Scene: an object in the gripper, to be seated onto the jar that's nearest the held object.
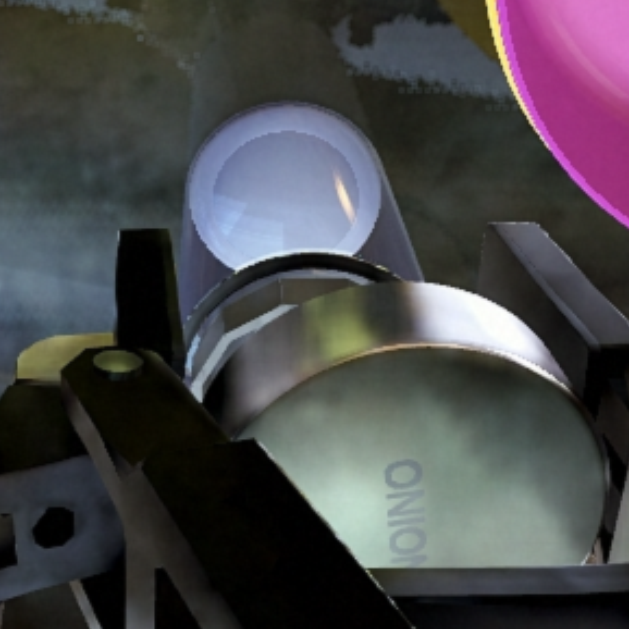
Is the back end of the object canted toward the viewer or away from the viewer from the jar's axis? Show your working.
If it were straight, the object would be seen about 34° from end-on
It's seen about 38° from end-on
Its back end leans 38 - 34 = 4° away from the viewer, so its leading end points toward the viewer
Answer: away

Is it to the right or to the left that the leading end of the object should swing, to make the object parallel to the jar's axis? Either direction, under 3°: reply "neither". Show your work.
Leading end at [378, 447]
10 mm back along its center line: [399, 502]
If it were straight, that would be at [390, 499]
The difference has a component of 9.2 px to the right
At about 9.52 px/mm, that's 9.2 / 9.52 = 1.0 mm
Its back end leans asin(1.0 / 10) = 6° that way, so its leading end points to the left
Answer: right

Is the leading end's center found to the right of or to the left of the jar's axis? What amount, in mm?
right, 7.3 mm

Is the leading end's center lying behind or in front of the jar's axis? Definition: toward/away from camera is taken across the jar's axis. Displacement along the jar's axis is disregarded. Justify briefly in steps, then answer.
Leading end at [378, 447], jar at [314, 414]
Gap along the axis ≈ 35.1 mm
Pushed straight on, it lands at [348, 307]
Its miss has a component of 101.2 px toward the viewer
Scale that way ≈ 6.02 px/mm
Offset = 101.2 / 6.02 = 16.8 mm
Answer: in front
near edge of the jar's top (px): [294, 303]
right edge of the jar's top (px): [443, 396]
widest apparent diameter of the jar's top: 253 px
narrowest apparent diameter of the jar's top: 212 px
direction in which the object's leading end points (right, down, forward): [-0.02, -0.43, 0.90]
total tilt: 6°
